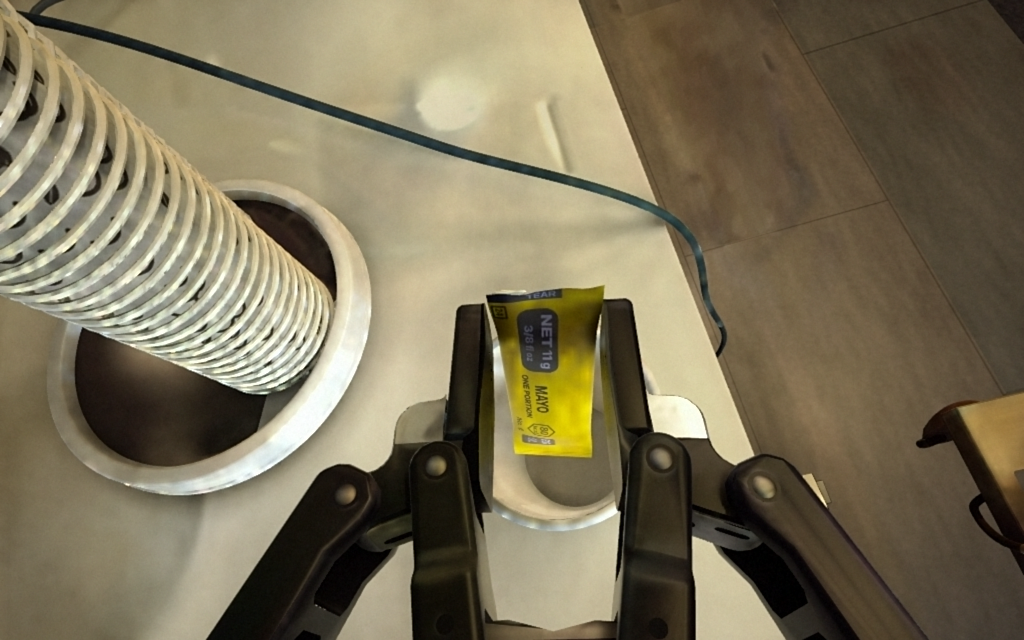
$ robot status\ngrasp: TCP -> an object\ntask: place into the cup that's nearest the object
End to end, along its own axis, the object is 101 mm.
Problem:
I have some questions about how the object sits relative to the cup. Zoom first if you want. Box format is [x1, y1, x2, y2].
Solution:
[340, 110, 850, 620]
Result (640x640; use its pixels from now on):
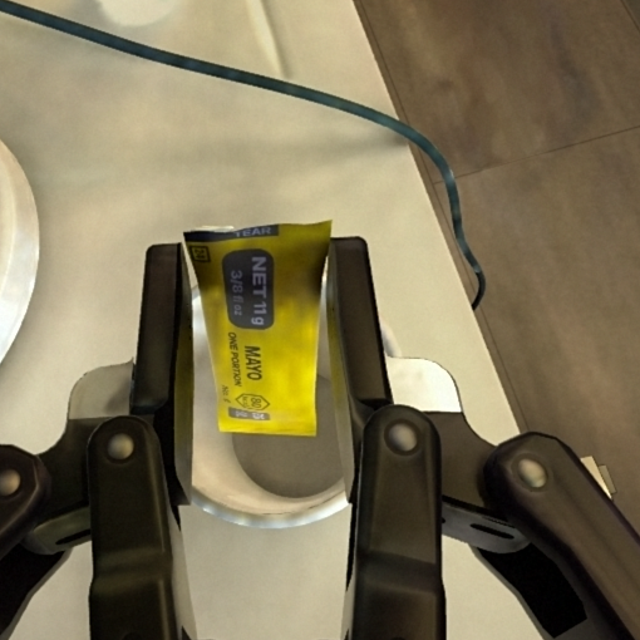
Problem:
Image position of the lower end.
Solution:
[267, 432]
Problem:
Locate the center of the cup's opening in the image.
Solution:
[268, 384]
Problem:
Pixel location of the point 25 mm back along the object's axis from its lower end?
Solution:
[265, 396]
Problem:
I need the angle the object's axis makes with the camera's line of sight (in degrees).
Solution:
23.5
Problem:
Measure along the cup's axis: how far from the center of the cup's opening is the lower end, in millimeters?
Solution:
Unclear from nearly end-on: probably 0 to 22 mm. A look from the side would help.
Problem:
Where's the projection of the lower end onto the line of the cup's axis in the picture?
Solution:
[263, 375]
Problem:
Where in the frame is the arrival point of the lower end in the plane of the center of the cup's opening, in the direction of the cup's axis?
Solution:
[271, 438]
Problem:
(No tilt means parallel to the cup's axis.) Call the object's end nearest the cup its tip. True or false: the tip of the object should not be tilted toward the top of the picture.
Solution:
False
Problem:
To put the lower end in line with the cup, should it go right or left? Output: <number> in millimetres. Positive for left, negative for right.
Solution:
0.6
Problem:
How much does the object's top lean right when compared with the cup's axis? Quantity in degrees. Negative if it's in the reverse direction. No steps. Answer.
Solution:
5.7
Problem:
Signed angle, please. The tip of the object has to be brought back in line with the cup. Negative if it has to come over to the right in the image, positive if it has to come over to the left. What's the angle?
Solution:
-5.7°
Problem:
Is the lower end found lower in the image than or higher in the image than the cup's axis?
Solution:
Lower
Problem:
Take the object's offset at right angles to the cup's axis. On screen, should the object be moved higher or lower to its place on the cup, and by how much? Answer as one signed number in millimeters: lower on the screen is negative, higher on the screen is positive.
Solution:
+17.8 mm
